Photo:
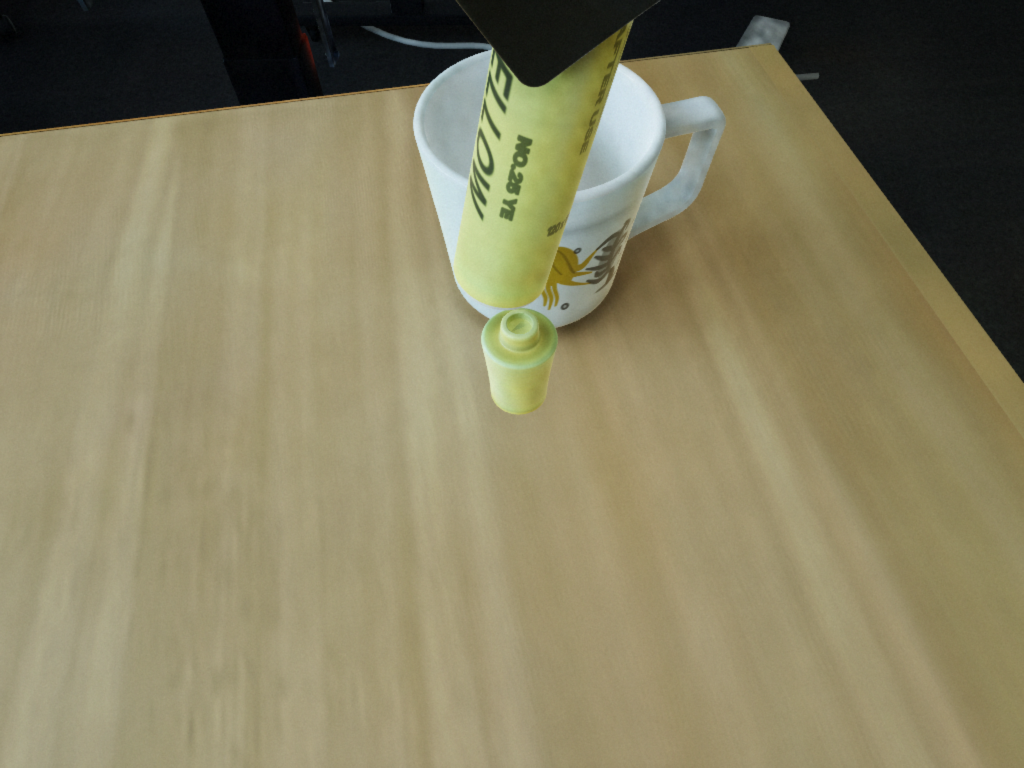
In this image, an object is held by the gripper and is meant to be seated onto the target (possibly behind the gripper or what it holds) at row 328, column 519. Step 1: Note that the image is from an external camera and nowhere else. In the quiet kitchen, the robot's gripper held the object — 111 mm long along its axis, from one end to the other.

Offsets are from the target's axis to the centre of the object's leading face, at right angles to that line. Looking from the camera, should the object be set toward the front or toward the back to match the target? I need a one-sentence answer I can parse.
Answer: It should be set toward the back.

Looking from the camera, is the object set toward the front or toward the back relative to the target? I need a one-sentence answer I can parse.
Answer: It is set toward the front.

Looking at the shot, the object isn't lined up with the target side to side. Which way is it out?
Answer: Left

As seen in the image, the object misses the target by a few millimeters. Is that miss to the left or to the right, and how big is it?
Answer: To the left, 4.3 mm

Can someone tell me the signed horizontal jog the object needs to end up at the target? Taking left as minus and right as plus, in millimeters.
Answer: +4.3 mm

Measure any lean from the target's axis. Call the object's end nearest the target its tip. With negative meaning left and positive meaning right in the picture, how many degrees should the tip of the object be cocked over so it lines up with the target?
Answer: 11°

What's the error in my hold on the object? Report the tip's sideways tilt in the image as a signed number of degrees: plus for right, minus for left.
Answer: -11°
